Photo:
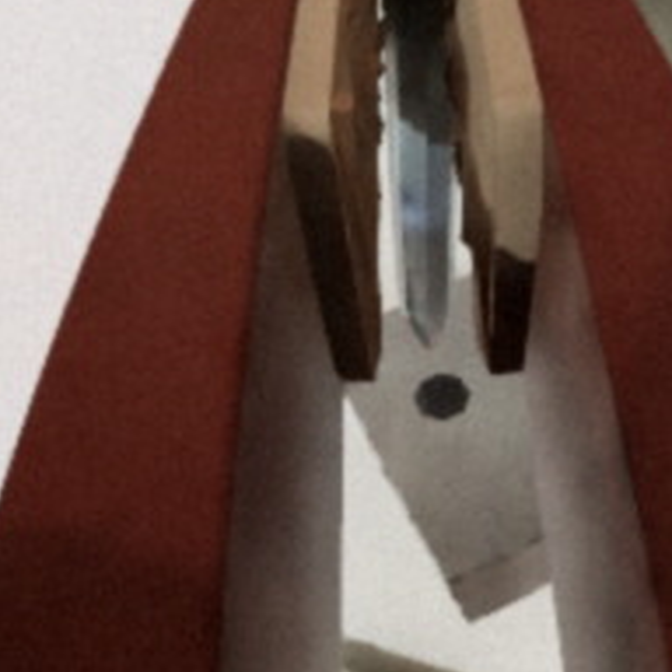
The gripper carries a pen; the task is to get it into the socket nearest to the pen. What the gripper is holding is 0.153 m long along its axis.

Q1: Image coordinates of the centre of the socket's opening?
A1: [442, 396]
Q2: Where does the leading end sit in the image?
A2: [429, 346]
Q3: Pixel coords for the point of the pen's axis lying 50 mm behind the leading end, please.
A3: [416, 142]
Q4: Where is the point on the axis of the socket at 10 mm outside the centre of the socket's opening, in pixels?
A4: [433, 365]
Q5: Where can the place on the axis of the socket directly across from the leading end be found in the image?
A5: [431, 360]
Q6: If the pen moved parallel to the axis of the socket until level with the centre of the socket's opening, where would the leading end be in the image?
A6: [440, 382]
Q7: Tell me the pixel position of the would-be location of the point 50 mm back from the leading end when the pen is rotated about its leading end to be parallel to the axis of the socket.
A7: [366, 100]
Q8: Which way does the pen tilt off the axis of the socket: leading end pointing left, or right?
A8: Left
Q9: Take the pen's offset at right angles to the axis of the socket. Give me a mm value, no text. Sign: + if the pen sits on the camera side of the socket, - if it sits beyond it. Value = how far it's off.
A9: -3
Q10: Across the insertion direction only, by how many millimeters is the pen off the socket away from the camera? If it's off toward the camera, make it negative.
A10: +3 mm
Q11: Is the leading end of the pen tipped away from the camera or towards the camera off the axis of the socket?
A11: Away
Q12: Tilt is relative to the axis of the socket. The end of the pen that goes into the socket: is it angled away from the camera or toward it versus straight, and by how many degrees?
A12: Away from the camera, 10°
